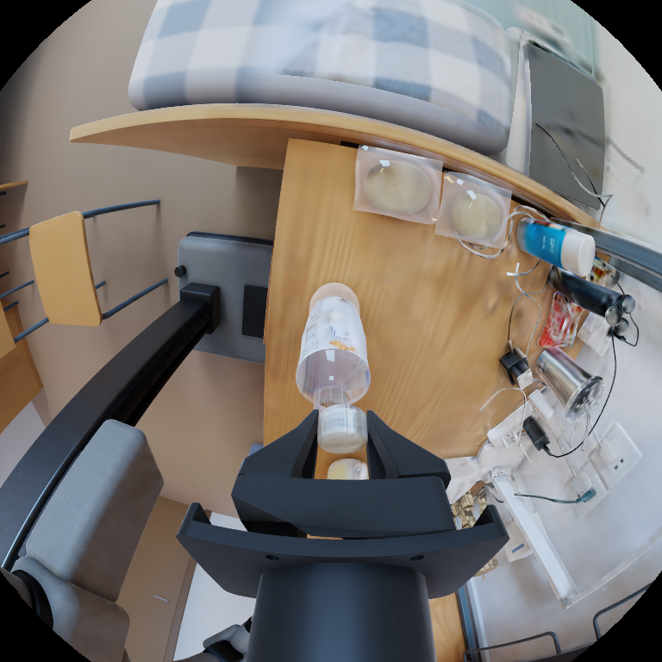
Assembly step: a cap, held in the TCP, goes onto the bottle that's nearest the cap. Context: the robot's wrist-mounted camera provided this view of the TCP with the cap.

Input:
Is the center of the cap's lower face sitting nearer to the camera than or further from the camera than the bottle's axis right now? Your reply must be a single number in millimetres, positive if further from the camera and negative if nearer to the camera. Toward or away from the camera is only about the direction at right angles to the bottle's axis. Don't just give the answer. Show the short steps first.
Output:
Leading end at [342, 416], bottle at [330, 413]
Gap along the axis ≈ 16.3 mm
Pushed straight on, it lands at [341, 399]
Its miss has a component of 14.1 px nearer to the camera
Scale that way ≈ 1.1 px/mm
Offset = 14.1 / 1.1 = 12.8 mm
Answer: -12.8
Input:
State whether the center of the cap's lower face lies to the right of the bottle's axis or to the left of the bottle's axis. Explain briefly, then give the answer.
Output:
Leading end at [342, 416], bottle at [330, 413]
Gap along the axis ≈ 16.3 mm
Pushed straight on, it lands at [341, 399]
Its miss has a component of 11.0 px to the right
Scale that way ≈ 1.51 px/mm
Offset = 11.0 / 1.51 = 7.3 mm
Answer: Right
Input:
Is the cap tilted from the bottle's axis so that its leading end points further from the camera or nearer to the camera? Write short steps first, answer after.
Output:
Leading end at [342, 416]
10 mm back along its center line: [342, 430]
If it were straight, that would be at [342, 428]
The difference has a component of 2.4 px further from the camera
At about 1.15 px/mm, that's 2.4 / 1.15 = 2.1 mm
Its rear end leans asin(2.1 / 10) = 12° that way, so its leading end points nearer to the camera
Answer: Nearer
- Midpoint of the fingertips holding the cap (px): [342, 418]
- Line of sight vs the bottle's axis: 44°
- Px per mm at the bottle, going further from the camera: 1.0
